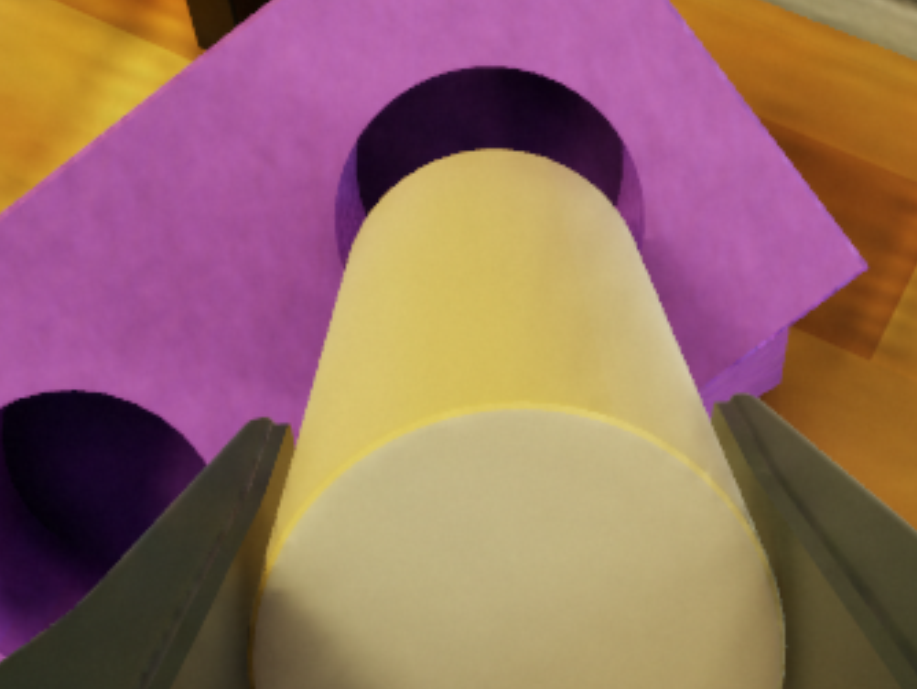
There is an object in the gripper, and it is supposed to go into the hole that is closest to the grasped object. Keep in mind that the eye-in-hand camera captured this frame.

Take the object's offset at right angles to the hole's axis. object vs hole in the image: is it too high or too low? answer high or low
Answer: low
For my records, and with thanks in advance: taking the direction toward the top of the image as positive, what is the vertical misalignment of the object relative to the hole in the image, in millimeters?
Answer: -7 mm
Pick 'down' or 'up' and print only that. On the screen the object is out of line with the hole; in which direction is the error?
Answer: down
